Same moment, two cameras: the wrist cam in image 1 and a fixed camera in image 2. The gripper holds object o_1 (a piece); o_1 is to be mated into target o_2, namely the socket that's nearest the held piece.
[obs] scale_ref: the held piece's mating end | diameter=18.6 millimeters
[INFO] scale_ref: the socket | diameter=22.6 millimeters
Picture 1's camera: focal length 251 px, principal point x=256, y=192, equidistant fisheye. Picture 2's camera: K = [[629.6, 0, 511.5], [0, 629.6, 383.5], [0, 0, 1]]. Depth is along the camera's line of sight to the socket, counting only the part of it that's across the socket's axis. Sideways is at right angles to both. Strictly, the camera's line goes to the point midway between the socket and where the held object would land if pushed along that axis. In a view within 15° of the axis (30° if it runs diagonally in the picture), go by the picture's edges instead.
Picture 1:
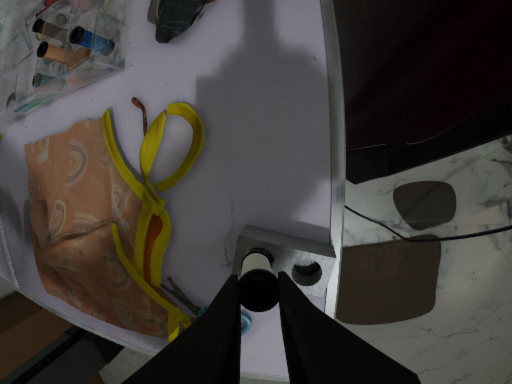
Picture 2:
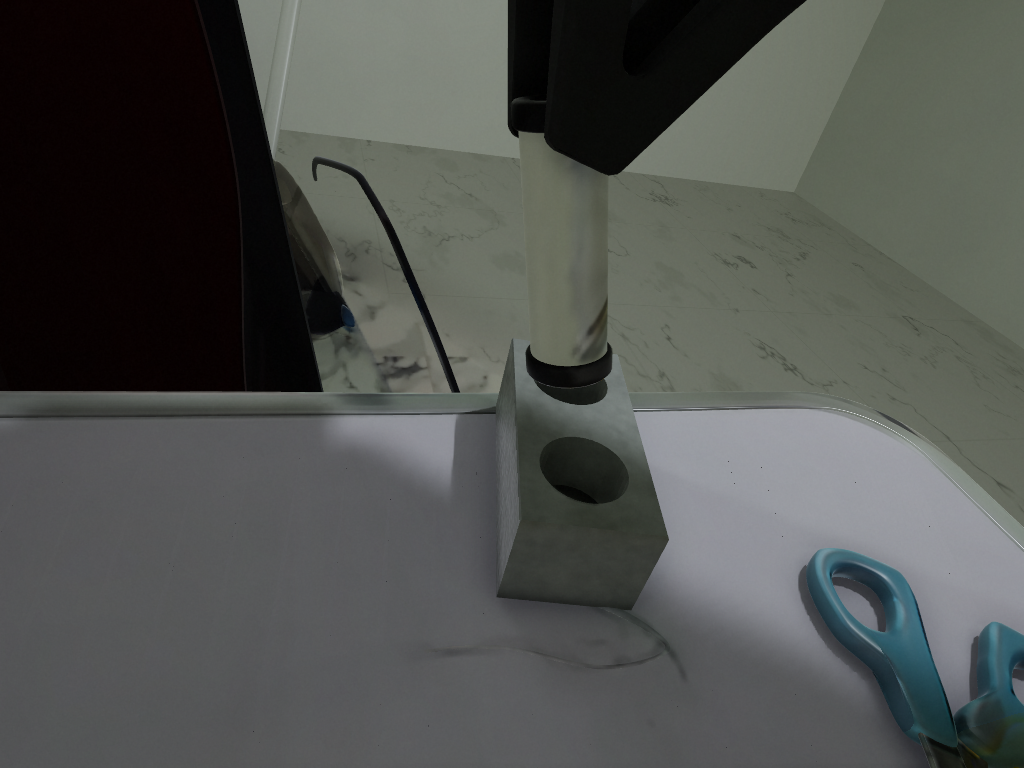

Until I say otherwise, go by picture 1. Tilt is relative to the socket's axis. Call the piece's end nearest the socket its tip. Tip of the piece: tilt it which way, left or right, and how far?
5.0° to the right
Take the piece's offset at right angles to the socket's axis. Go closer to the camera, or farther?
Farther.
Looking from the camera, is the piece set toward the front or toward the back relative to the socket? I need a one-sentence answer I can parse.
It is set toward the front.
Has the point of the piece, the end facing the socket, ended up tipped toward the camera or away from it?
Away from it
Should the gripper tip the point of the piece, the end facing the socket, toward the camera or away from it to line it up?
Toward the camera
